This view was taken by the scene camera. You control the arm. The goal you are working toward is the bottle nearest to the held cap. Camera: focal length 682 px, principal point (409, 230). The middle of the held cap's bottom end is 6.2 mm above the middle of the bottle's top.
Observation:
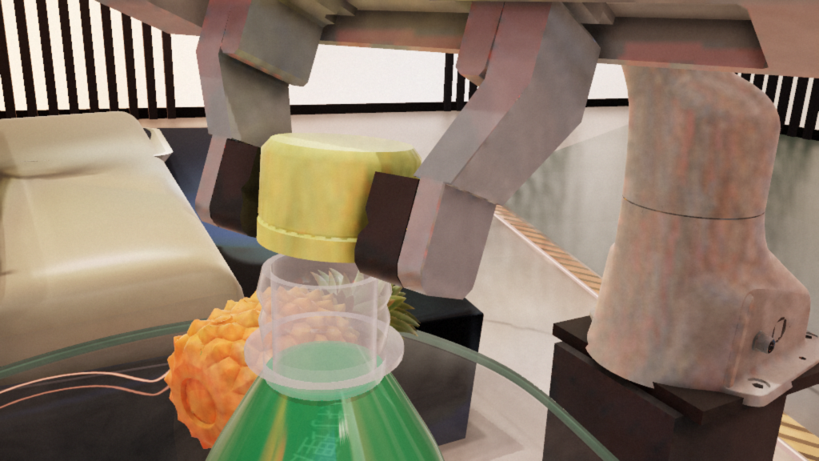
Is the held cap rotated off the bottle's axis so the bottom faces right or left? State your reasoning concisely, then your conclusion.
Bottom at (337, 239)
10 mm back along its center line: (340, 189)
If it were straight, that would be at (337, 190)
The difference has a component of 2.7 px right
At about 5.22 px/mm, that's 2.7 / 5.22 = 0.5 mm
Its top leans asin(0.5 / 10) = 3° that way, so its bottom points left
So: Left
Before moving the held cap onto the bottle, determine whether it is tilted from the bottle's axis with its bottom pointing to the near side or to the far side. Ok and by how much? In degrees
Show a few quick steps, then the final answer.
Bottom at (337, 239)
10 mm back along its center line: (340, 189)
If it were straight, that would be at (337, 190)
The difference has a component of 0.6 px to the far side
At about 1.22 px/mm, that's 0.6 / 1.22 = 0.5 mm
Its top leans asin(0.5 / 10) = 3° that way, so its bottom points to the near side
So: 3° to the near side
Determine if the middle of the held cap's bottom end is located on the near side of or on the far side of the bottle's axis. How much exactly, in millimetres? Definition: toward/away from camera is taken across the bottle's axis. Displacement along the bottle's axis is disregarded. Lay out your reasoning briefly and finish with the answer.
Bottom at (337, 239), bottle at (325, 266)
Gap along the axis ≈ 6.2 mm
Pushed straight on, it lands at (337, 269)
Its miss has a component of 3.4 px to the near side
Scale that way ≈ 1.71 px/mm
Offset = 3.4 / 1.71 = 2.0 mm
So: 2.0 mm to the near side
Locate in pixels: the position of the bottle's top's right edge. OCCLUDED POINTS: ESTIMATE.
(388, 265)
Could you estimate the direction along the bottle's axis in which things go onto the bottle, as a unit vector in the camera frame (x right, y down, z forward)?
[-0.03, 0.96, 0.29]
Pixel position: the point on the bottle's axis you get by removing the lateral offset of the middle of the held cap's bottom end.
(324, 236)
